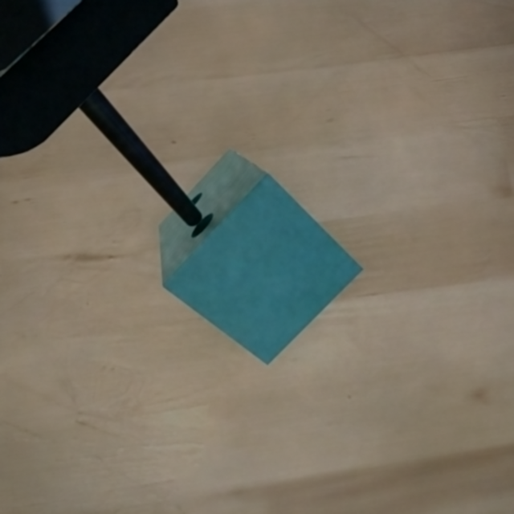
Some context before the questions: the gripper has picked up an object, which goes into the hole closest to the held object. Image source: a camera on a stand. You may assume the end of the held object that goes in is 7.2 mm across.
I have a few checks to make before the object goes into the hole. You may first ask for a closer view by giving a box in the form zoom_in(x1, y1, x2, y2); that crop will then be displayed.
zoom_in(110, 140, 240, 270)
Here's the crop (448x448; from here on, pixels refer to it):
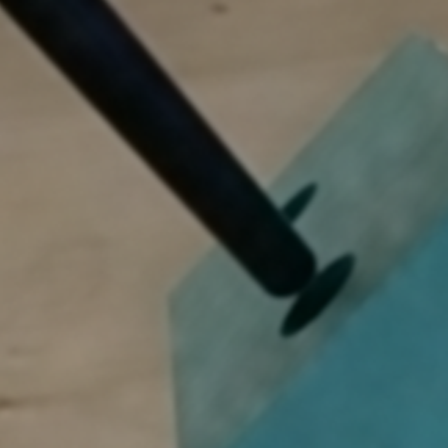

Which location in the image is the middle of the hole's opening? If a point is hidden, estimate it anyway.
(317, 295)

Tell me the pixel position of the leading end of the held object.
(297, 281)

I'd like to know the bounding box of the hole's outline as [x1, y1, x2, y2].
[279, 252, 355, 338]

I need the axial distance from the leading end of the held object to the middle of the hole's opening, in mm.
2.6 mm

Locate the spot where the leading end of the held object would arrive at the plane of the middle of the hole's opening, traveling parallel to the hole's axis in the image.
(316, 297)

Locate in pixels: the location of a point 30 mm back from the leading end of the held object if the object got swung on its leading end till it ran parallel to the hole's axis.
(56, 74)

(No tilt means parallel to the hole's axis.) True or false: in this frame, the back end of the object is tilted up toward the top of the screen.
True

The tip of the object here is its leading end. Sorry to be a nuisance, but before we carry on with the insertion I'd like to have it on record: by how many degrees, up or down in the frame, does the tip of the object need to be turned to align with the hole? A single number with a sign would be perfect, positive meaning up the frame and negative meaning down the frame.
+7°

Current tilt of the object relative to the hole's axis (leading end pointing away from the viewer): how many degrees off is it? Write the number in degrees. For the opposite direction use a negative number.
20

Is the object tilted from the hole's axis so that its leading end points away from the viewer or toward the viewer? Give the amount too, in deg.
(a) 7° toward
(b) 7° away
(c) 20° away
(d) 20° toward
c
